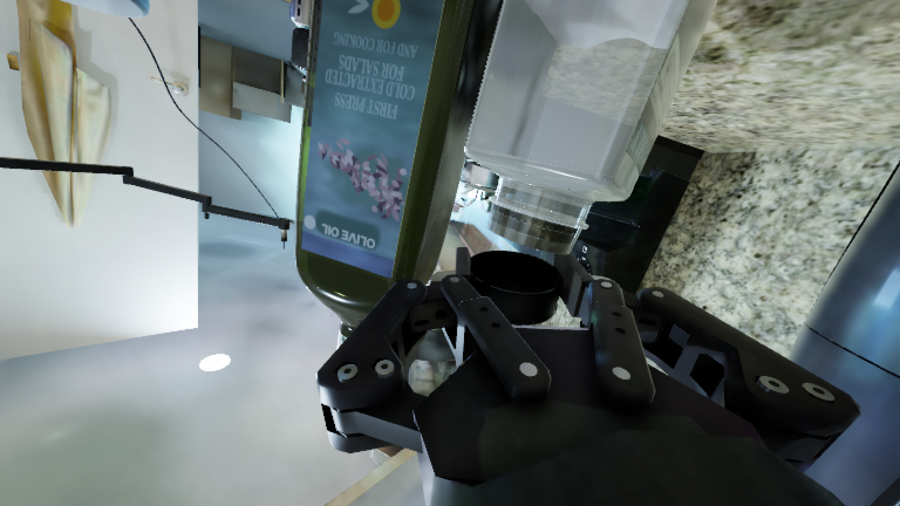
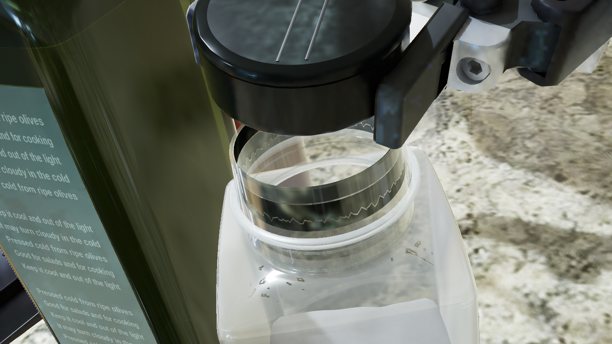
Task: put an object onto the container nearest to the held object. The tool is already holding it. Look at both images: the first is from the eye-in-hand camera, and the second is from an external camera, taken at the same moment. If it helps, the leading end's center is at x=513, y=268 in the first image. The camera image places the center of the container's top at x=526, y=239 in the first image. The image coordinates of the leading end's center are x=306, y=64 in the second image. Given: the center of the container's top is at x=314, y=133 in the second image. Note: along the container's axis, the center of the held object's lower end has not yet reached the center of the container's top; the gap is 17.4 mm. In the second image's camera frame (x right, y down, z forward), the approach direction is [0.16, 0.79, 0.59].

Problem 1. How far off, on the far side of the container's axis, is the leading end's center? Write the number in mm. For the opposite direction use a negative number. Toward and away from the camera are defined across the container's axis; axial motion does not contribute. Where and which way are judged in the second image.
7.7
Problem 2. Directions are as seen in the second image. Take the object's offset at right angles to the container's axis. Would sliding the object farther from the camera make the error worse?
Yes
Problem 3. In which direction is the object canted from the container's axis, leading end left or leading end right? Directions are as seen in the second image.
left
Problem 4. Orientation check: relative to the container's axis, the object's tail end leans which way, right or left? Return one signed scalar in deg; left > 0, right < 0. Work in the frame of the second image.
-3.3
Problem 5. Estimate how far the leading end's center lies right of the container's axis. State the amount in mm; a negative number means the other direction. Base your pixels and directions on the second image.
1.3
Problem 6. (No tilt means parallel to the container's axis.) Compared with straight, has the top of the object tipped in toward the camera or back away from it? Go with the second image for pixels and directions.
It has tipped 12.4 degrees in toward the camera.
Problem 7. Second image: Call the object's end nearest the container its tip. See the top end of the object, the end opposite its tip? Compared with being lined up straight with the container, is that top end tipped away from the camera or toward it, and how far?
Toward the camera, 12.4 degrees.
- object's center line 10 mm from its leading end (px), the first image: x=510, y=284
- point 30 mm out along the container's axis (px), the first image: x=511, y=285
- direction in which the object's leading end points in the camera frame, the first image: [0.06, -0.92, -0.40]
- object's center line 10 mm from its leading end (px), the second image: x=303, y=34
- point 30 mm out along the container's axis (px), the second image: x=296, y=34
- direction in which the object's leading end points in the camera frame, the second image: [0.08, 0.65, 0.75]
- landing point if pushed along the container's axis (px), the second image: x=316, y=118
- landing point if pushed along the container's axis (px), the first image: x=523, y=240
